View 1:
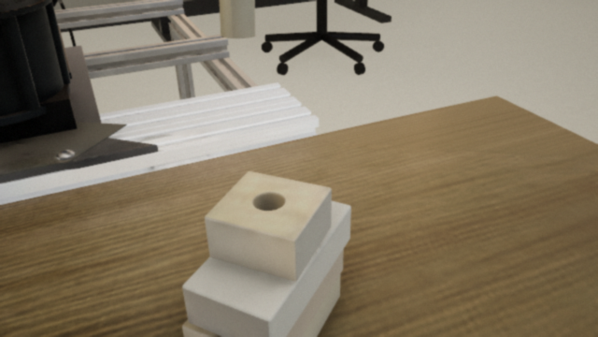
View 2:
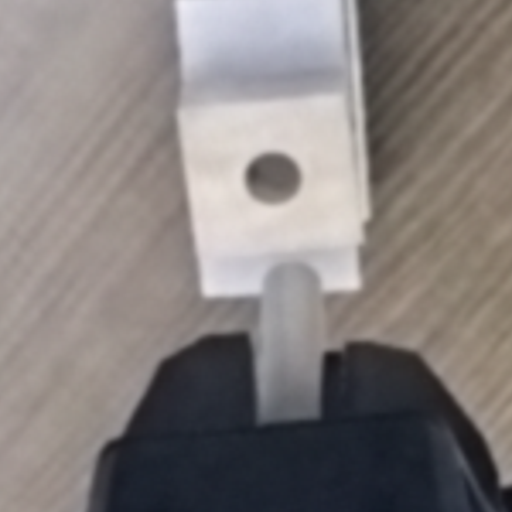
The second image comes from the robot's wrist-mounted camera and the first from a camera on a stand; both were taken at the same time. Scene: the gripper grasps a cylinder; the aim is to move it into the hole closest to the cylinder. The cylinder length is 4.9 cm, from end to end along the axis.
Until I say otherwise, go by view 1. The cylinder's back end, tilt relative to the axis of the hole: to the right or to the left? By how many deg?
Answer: Right, 3 degrees
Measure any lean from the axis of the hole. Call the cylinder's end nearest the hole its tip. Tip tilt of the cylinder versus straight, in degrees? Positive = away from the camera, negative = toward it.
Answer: -7°
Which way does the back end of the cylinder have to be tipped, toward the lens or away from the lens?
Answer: Toward the lens
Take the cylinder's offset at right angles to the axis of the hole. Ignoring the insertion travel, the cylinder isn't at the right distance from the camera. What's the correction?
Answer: Move it farther from the camera.
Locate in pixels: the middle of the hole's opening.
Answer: (268, 200)
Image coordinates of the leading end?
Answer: (238, 35)
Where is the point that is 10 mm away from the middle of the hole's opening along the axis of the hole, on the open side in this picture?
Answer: (267, 172)
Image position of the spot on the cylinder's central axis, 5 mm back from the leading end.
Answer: (237, 15)
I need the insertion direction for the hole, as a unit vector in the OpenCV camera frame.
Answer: [0.02, 0.87, 0.50]
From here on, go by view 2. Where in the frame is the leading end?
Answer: (291, 287)
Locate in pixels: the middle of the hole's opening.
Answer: (273, 179)
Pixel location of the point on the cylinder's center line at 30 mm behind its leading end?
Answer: (296, 414)
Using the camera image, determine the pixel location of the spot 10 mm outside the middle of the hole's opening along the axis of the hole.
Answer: (272, 201)
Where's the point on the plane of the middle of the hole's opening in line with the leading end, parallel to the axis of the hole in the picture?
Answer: (293, 158)
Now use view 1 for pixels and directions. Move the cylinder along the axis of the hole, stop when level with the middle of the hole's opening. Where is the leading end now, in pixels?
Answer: (252, 204)
